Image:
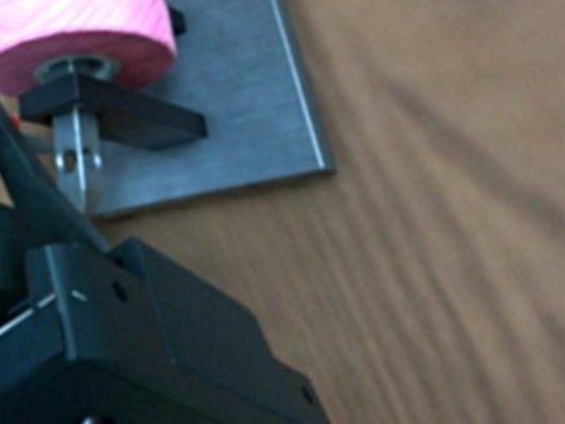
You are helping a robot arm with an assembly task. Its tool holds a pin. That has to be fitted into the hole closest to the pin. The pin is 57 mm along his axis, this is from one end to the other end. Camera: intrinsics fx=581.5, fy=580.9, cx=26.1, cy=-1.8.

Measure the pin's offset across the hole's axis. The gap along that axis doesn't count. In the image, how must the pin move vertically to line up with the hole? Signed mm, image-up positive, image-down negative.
-2.7 mm

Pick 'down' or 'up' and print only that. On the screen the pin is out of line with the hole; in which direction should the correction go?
down

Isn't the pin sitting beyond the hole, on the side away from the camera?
Yes

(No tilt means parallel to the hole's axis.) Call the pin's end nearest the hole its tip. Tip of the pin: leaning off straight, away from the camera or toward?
Away

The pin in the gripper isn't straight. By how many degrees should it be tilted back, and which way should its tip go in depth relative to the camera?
10.1°, tip toward the camera
